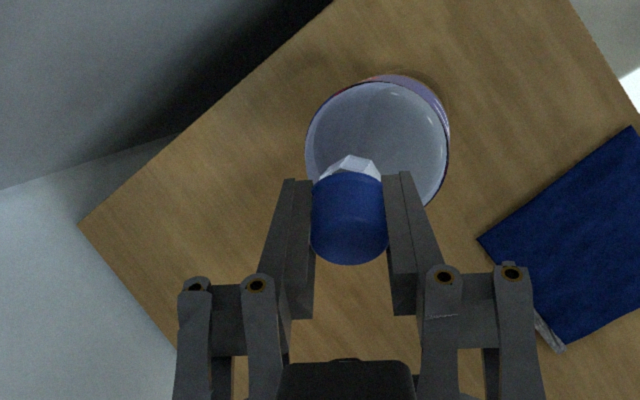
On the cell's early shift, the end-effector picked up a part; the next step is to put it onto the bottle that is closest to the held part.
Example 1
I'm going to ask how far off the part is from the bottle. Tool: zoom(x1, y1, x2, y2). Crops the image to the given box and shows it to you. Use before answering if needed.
zoom(280, 140, 400, 260)
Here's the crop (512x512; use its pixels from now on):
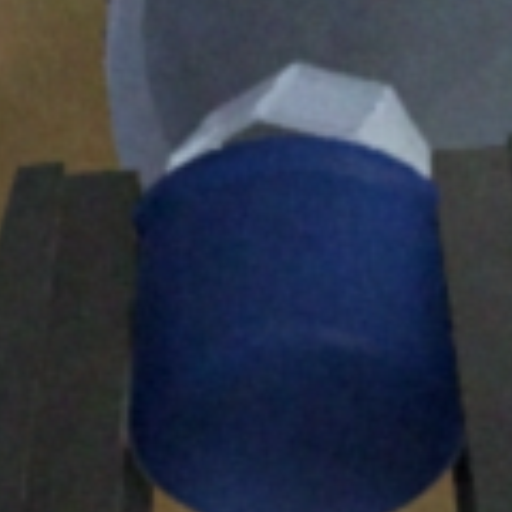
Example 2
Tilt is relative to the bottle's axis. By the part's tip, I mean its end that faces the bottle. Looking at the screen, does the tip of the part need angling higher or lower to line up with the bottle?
Lower
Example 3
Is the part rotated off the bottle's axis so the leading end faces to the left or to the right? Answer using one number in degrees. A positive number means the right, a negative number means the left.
-13
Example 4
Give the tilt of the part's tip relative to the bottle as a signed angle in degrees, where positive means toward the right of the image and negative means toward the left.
-13°
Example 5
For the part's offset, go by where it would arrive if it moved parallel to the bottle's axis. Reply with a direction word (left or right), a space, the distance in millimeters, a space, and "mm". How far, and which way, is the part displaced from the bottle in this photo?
right 3 mm
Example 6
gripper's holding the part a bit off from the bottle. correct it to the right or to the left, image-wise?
to the left
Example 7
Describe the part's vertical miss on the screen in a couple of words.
Too far up
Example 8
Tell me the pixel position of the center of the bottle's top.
(280,237)
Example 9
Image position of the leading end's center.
(290,261)
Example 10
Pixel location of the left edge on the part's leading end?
(118,274)
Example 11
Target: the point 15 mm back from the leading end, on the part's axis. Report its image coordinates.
(294,379)
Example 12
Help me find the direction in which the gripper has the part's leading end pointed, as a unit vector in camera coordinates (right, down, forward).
[0.01, -0.73, 0.68]
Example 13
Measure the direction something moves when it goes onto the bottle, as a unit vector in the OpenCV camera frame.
[0.27, -0.31, 0.91]
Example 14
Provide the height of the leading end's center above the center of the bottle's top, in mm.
9
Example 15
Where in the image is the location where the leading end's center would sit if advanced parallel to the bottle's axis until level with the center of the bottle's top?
(309,232)
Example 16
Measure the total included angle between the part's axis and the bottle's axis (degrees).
31
